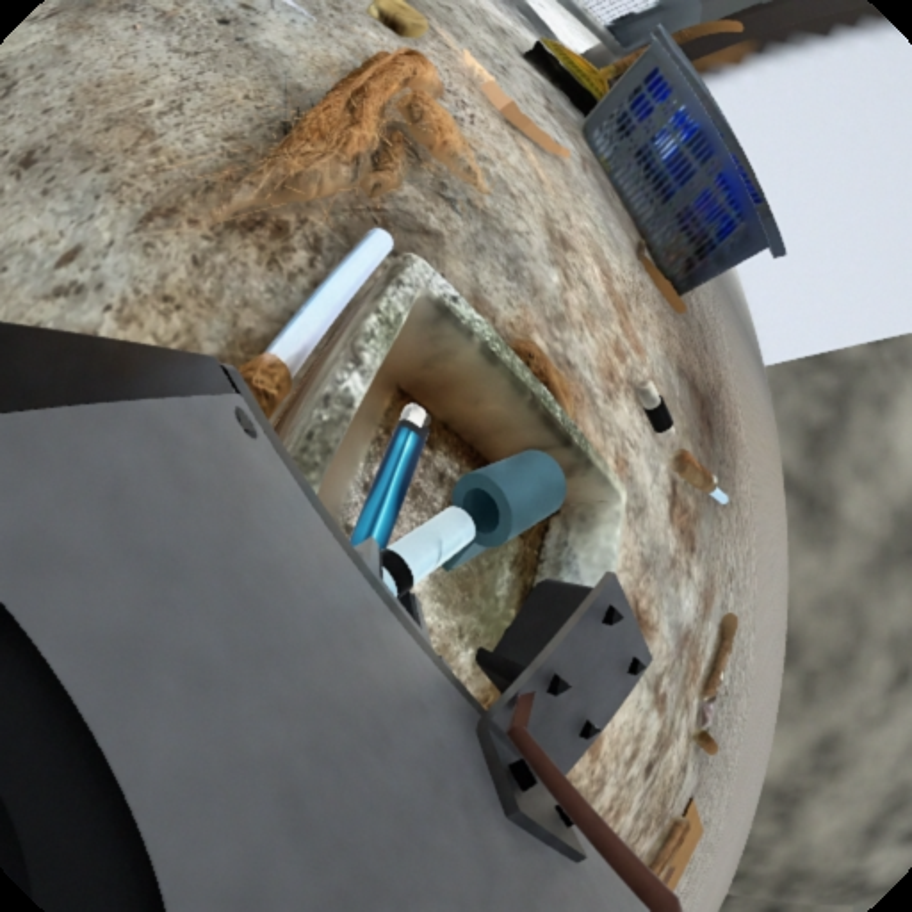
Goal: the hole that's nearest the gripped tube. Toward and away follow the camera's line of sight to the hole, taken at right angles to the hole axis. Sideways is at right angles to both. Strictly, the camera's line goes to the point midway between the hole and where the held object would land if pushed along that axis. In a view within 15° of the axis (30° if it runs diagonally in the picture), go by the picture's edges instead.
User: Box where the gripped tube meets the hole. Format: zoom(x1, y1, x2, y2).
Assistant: zoom(300, 400, 540, 640)
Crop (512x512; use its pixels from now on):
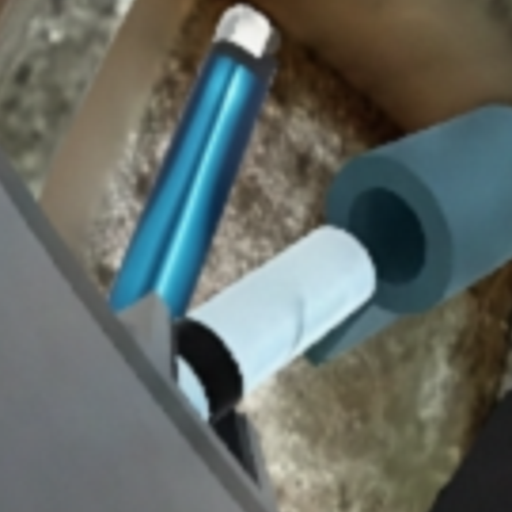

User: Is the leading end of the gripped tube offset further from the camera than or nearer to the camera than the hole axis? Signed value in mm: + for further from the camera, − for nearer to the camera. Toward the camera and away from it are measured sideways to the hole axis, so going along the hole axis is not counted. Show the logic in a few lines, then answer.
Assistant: Leading end at [340, 265], hole at [385, 236]
Gap along the axis ≈ 4.4 mm
Pushed straight in, it lands at [354, 258]
Its miss has a component of 38.0 px further from the camera
Scale that way ≈ 3.14 px/mm
Offset = 38.0 / 3.14 = 12.1 mm
So: +12.1

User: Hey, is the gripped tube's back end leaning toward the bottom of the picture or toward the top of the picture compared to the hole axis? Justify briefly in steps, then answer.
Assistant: Leading end at [340, 265]
30 mm back along its center line: [248, 332]
If it were straight, that would be at [236, 315]
The difference has a component of 20.1 px toward the bottom of the picture
At about 5.1 px/mm, that's 20.1 / 5.1 = 3.9 mm
Its back end leans asin(3.9 / 30) = 7° that way, so its leading end points toward the top of the picture
So: down
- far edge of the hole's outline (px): [354, 252]
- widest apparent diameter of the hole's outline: 104 px
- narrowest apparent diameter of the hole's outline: 72 px
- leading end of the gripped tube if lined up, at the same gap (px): [372, 243]
